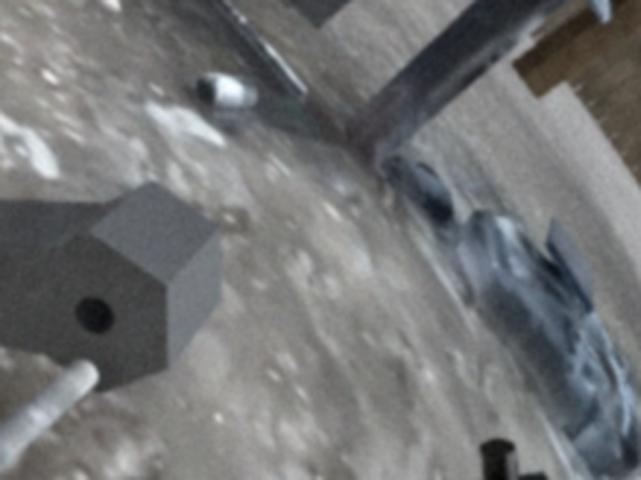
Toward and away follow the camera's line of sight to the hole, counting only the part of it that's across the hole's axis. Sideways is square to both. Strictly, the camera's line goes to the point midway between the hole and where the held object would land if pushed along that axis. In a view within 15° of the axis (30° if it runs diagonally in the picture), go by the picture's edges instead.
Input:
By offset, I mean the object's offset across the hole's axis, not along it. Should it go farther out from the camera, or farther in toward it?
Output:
Farther in toward the camera, 9.9 mm.
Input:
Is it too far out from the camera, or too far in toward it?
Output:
Too far out from the camera, 9.9 mm.
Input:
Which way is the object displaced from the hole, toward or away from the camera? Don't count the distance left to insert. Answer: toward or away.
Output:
away
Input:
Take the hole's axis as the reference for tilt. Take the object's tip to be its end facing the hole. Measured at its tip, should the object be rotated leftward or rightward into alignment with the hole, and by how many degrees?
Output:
Leftward, 4°
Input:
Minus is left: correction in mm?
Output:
-8.6 mm
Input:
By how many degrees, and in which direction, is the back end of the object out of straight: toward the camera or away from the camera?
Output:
6°, away from the camera
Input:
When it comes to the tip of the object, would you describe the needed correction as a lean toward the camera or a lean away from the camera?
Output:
Away
